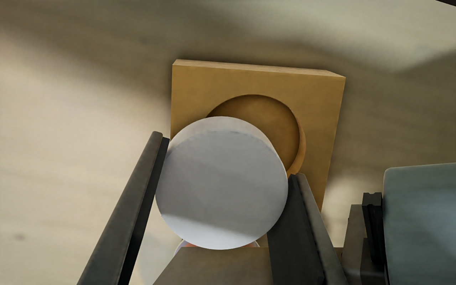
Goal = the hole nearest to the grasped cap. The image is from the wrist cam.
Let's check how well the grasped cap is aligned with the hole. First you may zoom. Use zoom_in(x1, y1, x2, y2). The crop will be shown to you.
zoom_in(100, 5, 380, 285)
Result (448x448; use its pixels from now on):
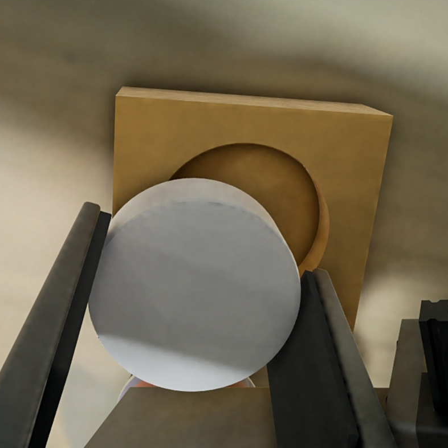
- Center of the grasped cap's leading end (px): [192, 269]
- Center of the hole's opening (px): [240, 231]
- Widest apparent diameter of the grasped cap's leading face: 189 px
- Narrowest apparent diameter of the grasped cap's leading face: 173 px
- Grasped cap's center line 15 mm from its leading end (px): [194, 293]
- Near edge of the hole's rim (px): [221, 145]
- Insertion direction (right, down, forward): [-0.07, -0.32, 0.94]
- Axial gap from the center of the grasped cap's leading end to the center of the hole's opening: 17 mm
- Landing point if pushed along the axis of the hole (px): [189, 247]
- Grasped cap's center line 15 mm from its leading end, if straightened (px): [195, 294]
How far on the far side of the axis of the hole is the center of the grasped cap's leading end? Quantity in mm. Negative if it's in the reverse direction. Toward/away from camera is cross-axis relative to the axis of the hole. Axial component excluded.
1
